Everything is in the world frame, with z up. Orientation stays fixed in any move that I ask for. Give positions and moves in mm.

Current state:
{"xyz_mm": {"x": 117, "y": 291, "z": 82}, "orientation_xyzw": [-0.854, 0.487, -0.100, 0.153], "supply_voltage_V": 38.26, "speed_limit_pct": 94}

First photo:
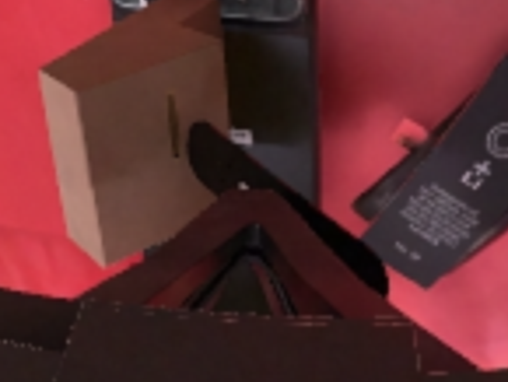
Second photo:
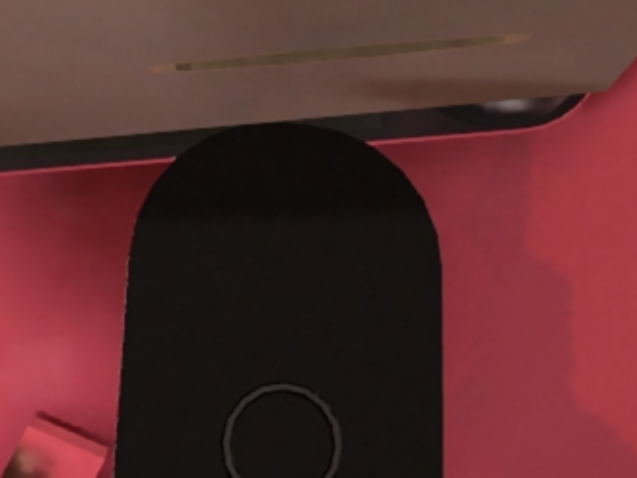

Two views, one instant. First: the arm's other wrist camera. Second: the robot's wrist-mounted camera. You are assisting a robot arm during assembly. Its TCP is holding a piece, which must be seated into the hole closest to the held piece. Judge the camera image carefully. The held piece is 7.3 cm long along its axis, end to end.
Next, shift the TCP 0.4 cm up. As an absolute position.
{"x": 117, "y": 291, "z": 86}
